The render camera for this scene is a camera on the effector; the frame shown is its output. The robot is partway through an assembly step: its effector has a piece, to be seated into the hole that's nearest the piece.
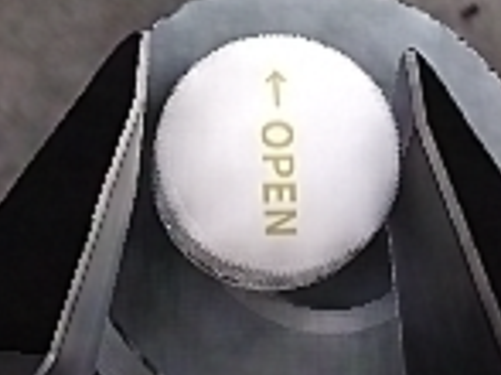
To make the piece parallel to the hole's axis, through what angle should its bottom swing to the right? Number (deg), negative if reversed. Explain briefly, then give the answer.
Bottom at (267, 176)
10 mm back along its center line: (276, 160)
If it were straight, that would be at (283, 150)
The difference has a component of 6.9 px to the left
At about 7.97 px/mm, that's 6.9 / 7.97 = 0.9 mm
Its tail end leans asin(0.9 / 10) = 5° that way, so its bottom points to the right
So: -5
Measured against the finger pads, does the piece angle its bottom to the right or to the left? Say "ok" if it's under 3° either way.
ok
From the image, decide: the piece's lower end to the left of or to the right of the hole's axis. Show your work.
Bottom at (267, 176), hole at (322, 195)
Gap along the axis ≈ 5.8 mm
Pushed straight in, it lands at (258, 190)
Its miss has a component of 63.5 px to the left
Scale that way ≈ 7.24 px/mm
Offset = 63.5 / 7.24 = 8.8 mm
So: left
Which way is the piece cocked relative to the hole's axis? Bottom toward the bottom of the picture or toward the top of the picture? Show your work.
Bottom at (267, 176)
10 mm back along its center line: (276, 160)
If it were straight, that would be at (283, 150)
The difference has a component of 10.3 px toward the bottom of the picture
At about 7.64 px/mm, that's 10.3 / 7.64 = 1.3 mm
Its tail end leans asin(1.3 / 10) = 7° that way, so its bottom points toward the top of the picture
So: up
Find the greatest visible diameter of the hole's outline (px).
235 px
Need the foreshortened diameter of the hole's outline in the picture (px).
215 px
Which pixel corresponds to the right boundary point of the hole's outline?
(434, 202)
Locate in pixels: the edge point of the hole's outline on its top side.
(320, 87)
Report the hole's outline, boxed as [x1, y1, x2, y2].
[206, 86, 434, 310]
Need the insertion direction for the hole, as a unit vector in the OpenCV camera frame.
[-0.19, 0.34, 0.92]
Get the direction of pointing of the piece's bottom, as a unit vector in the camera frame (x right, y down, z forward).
[-0.10, 0.22, 0.97]
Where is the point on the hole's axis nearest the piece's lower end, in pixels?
(332, 181)
